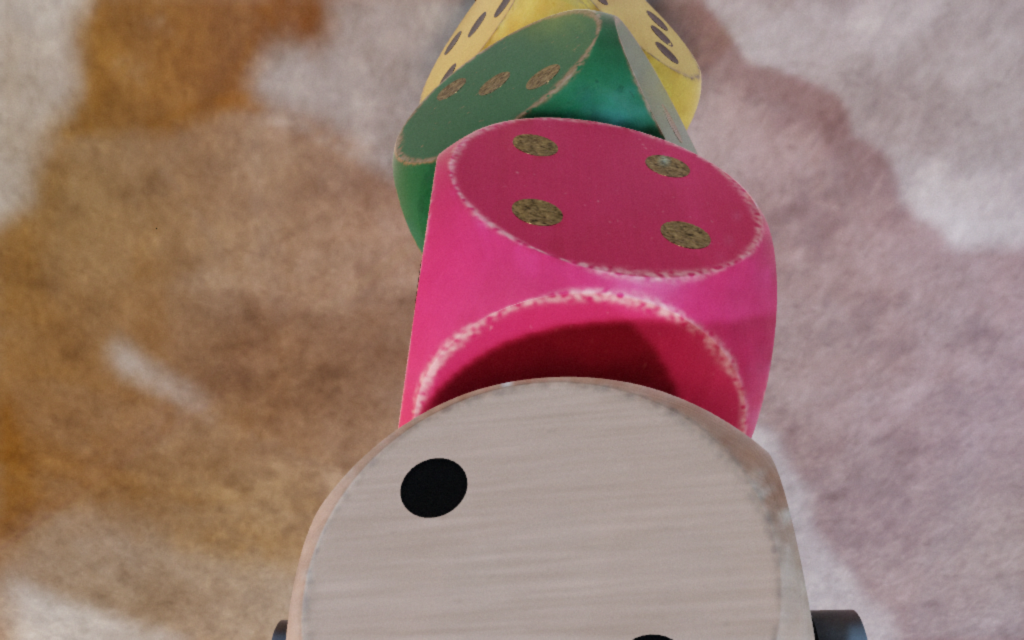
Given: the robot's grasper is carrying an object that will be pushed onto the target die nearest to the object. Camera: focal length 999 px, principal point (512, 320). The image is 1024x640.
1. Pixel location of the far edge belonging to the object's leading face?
(567, 573)
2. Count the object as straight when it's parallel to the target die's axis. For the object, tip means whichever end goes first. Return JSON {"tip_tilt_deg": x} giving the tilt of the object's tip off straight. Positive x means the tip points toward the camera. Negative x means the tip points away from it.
{"tip_tilt_deg": 12.9}
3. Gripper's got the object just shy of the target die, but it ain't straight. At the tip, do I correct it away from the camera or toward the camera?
Away
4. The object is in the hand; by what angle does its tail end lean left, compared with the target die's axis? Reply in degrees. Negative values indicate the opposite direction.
0.5
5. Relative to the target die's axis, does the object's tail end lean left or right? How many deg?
0.5° left
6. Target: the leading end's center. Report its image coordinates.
(562, 485)
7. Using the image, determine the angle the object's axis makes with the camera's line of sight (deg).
58.0
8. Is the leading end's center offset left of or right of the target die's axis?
Left
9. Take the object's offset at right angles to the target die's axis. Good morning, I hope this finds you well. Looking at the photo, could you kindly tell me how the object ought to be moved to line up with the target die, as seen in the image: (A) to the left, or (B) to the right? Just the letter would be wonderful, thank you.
B
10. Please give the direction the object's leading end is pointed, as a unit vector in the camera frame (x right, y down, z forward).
[0.01, -0.75, 0.66]
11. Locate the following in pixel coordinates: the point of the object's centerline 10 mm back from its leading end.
(564, 555)
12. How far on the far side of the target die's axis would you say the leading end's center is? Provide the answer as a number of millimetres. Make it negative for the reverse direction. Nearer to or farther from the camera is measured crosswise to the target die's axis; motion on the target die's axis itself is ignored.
-0.2
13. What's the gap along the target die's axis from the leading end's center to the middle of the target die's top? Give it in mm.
10.4 mm
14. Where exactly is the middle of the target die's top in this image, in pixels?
(577, 431)
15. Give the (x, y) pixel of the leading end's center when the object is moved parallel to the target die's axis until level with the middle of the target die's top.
(560, 430)
